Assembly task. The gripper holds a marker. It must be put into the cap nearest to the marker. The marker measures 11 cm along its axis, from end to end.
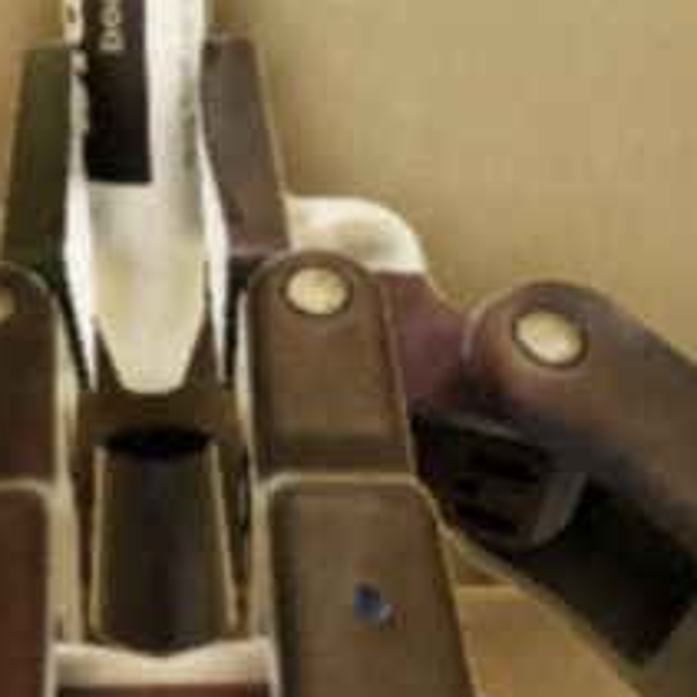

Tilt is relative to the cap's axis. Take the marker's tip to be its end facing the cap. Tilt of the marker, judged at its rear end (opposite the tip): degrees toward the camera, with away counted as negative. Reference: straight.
12.2°
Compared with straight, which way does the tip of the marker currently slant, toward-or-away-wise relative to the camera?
Away from the camera
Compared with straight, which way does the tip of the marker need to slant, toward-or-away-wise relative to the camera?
Toward the camera
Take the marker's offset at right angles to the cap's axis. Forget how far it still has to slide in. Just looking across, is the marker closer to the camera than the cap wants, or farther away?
farther away
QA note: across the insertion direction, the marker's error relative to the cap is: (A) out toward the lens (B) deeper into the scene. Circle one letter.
B
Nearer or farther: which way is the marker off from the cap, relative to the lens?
Farther
